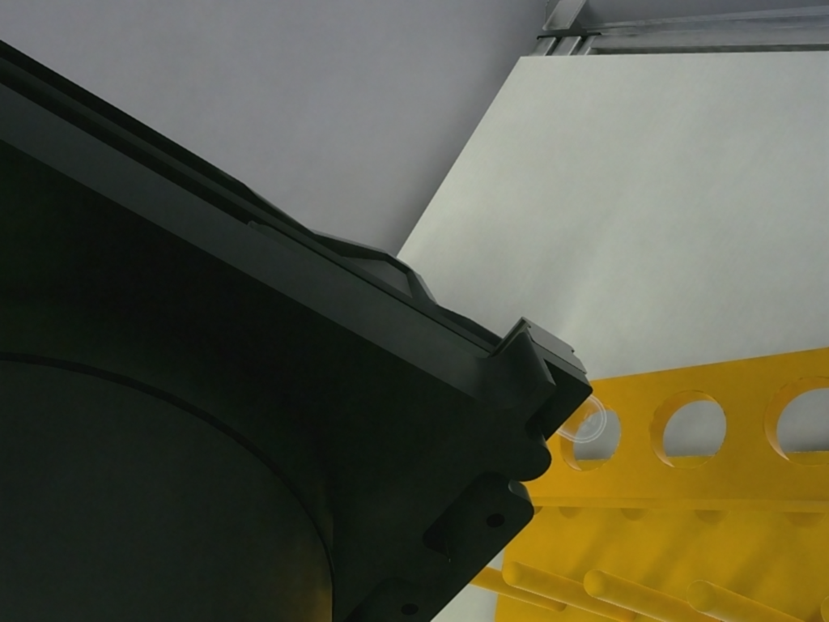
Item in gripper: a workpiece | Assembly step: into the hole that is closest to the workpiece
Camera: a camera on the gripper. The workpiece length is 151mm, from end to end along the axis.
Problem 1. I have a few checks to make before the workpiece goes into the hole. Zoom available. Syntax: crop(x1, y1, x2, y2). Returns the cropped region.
crop(520, 360, 670, 510)
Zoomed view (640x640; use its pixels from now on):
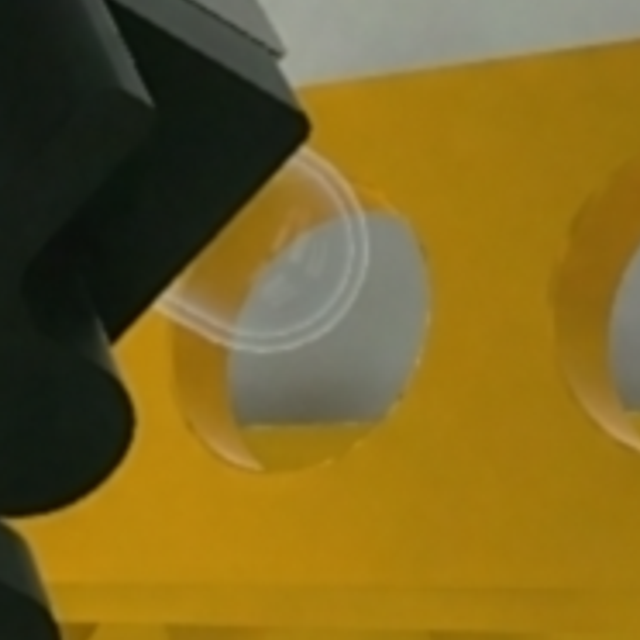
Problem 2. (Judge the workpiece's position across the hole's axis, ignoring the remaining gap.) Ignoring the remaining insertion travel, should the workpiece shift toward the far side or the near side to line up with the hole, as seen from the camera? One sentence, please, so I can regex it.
It should shift toward the far side.
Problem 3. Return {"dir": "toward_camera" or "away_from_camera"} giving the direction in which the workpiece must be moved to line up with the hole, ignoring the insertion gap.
{"dir": "away_from_camera"}
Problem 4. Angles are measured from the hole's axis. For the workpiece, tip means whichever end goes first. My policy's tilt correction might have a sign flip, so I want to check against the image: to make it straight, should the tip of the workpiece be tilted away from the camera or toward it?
The tip should be tilted away from the camera.
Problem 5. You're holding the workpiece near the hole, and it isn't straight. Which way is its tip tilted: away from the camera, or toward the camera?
toward
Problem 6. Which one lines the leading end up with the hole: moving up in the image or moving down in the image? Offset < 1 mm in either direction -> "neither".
down
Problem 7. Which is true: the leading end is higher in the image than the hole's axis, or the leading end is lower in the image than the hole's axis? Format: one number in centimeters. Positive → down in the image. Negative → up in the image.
-0.36
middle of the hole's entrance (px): (293, 320)
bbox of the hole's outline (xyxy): [169, 176, 426, 470]
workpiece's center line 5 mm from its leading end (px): (283, 257)
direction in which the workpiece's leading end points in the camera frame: [0.81, 0.47, 0.34]
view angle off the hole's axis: 40 deg
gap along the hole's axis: 0.34 cm
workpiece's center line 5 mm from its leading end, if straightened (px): (292, 263)
